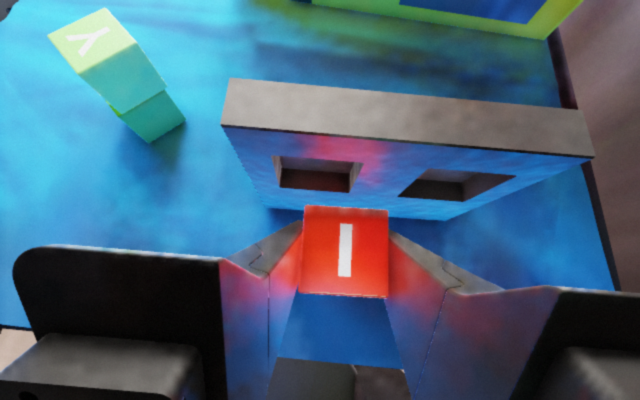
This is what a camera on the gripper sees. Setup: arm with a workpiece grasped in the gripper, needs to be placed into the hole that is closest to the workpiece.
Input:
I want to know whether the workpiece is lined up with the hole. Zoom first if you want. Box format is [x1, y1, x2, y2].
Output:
[240, 80, 510, 350]
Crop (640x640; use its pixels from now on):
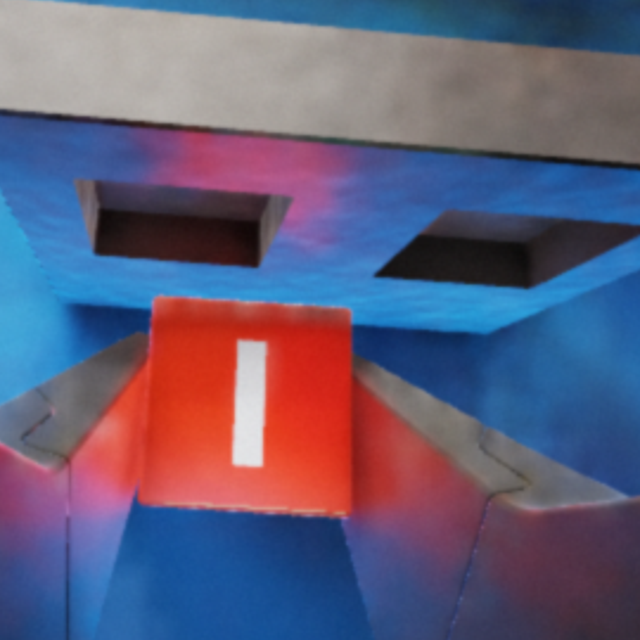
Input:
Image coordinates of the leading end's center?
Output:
[242, 317]
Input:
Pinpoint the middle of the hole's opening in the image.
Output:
[180, 230]
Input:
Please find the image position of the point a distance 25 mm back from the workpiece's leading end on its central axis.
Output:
[236, 468]
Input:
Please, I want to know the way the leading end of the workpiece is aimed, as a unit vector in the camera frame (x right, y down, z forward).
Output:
[0.06, -0.97, 0.23]
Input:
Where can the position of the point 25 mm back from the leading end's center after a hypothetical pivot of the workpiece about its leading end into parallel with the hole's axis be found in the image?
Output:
[237, 468]
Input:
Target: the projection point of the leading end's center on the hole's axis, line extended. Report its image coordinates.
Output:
[174, 313]
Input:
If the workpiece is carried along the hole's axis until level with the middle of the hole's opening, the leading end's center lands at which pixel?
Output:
[245, 234]
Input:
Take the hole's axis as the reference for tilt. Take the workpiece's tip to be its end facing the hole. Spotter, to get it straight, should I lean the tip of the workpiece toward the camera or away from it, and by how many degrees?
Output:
Away from the camera, 4°
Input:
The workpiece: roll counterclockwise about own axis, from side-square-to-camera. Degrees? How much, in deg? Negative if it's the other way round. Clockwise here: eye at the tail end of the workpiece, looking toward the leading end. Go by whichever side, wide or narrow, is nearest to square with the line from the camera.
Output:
-5
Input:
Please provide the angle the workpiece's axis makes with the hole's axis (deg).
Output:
4°
